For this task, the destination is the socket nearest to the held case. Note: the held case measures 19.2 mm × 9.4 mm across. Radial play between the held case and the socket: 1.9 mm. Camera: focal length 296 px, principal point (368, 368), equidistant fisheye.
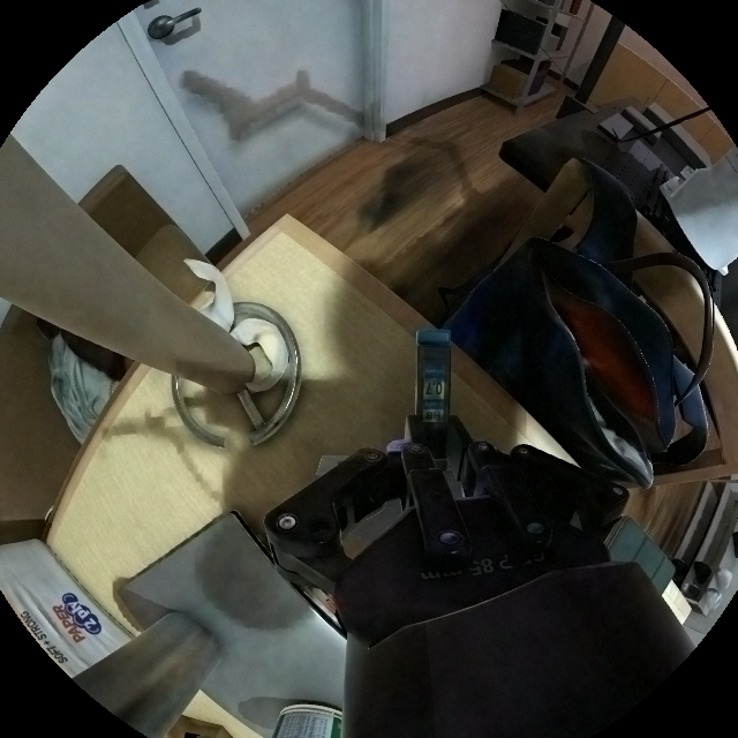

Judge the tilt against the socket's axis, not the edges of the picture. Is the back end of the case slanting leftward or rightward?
It slants leftward.
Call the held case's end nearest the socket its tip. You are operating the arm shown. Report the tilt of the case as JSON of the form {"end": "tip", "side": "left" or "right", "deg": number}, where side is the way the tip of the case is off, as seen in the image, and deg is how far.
{"end": "tip", "side": "right", "deg": 2}
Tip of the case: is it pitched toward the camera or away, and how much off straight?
Toward, 11°
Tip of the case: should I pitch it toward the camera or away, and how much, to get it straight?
Away, 11°
